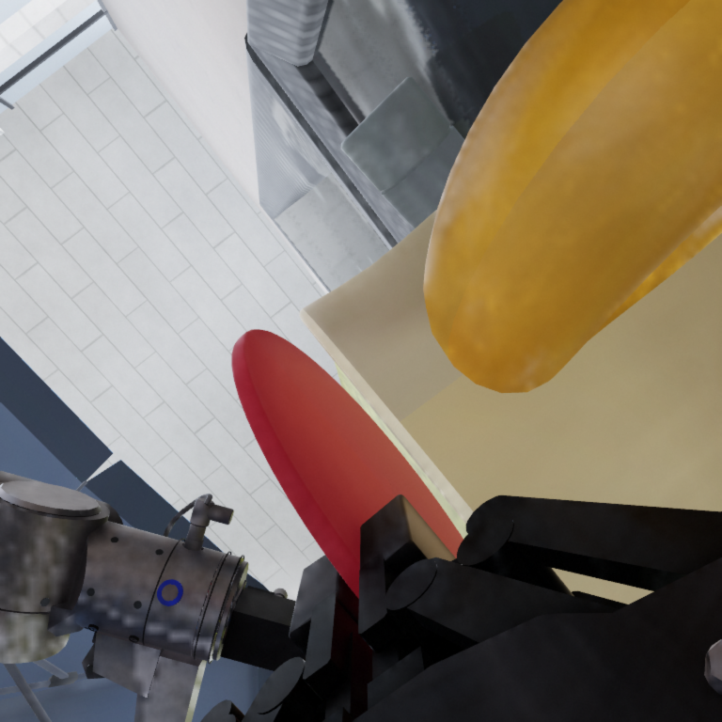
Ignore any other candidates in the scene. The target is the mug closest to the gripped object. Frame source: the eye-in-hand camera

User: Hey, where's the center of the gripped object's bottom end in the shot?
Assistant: (392, 495)
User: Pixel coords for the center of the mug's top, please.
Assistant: (435, 485)
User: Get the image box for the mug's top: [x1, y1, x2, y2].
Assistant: [296, 313, 597, 686]
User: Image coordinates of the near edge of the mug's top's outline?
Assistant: (438, 489)
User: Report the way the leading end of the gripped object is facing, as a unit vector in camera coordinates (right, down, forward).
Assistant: [0.77, -0.63, -0.11]
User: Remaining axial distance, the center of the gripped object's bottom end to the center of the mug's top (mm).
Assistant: 8.1 mm
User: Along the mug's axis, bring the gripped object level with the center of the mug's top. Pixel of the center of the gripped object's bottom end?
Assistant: (423, 470)
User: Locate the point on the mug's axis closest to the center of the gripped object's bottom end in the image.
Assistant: (405, 510)
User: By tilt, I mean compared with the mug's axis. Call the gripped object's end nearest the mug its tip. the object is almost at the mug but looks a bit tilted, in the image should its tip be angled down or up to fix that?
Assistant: its tip should be angled up.
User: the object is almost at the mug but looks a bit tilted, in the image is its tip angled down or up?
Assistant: its tip is angled down.
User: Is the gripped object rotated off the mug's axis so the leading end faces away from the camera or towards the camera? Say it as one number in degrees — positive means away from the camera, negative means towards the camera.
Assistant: -8.3
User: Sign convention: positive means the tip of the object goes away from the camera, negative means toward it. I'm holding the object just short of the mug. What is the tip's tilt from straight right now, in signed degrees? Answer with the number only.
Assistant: -8.3
